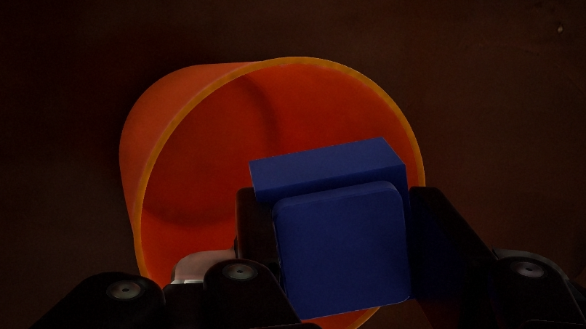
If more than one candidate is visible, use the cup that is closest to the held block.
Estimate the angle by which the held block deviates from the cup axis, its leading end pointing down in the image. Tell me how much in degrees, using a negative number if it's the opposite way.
-6
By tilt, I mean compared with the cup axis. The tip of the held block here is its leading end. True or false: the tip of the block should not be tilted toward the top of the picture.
True
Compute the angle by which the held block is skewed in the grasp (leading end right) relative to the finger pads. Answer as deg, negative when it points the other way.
-1
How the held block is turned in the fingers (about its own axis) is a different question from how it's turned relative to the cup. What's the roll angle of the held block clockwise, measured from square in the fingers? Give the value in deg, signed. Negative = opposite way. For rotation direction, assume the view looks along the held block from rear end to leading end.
-12
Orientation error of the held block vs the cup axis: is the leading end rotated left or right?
Right
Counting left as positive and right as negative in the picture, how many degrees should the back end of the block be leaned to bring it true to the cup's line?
-15°
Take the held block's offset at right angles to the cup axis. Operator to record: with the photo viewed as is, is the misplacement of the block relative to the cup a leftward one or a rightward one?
Rightward
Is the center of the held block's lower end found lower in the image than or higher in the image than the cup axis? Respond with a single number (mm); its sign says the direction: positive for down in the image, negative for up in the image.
-2.6
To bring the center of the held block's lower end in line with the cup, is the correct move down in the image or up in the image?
Down
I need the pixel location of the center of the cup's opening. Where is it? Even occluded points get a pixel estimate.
(288, 213)
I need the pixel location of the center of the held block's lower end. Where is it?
(324, 210)
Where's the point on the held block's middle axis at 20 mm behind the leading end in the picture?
(341, 248)
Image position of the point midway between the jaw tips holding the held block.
(334, 223)
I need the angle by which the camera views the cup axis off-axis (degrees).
28 deg
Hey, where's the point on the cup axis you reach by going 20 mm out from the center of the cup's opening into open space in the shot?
(322, 240)
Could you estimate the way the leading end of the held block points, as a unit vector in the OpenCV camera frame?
[-0.05, -0.28, 0.96]
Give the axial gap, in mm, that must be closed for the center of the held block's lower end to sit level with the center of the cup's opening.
8.1 mm
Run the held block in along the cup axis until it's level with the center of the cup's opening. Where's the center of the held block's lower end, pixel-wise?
(310, 201)
